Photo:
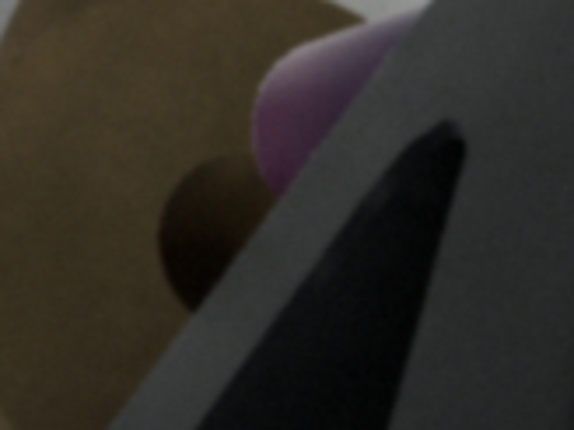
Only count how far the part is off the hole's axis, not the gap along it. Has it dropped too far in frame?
Yes
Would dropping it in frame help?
No
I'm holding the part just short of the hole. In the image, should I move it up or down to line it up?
up
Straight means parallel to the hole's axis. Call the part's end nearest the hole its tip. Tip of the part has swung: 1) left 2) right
1
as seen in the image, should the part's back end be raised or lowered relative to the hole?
it should be raised.
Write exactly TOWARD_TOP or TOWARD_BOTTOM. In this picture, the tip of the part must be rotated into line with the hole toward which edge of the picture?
TOWARD_BOTTOM
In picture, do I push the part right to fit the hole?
Yes
